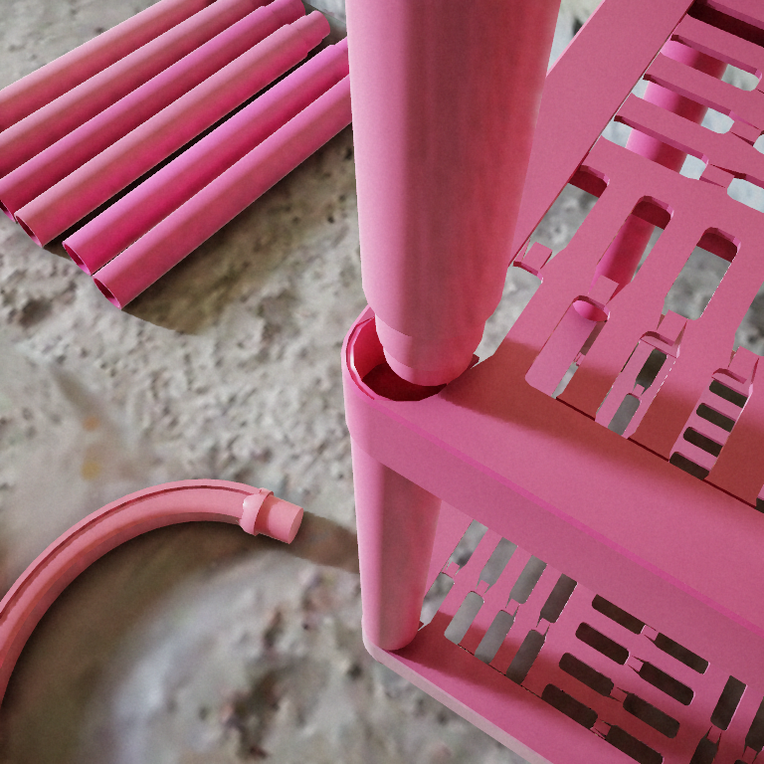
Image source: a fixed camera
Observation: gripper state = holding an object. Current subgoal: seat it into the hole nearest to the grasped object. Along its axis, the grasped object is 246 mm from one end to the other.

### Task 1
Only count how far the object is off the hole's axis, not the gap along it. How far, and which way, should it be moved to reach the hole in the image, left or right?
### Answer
4.3 mm left

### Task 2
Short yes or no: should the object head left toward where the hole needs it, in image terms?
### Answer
Yes

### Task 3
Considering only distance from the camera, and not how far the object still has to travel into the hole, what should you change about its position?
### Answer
Move it closer to the camera

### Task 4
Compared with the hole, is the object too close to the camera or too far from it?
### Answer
Too far

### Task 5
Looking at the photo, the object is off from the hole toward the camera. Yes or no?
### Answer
No
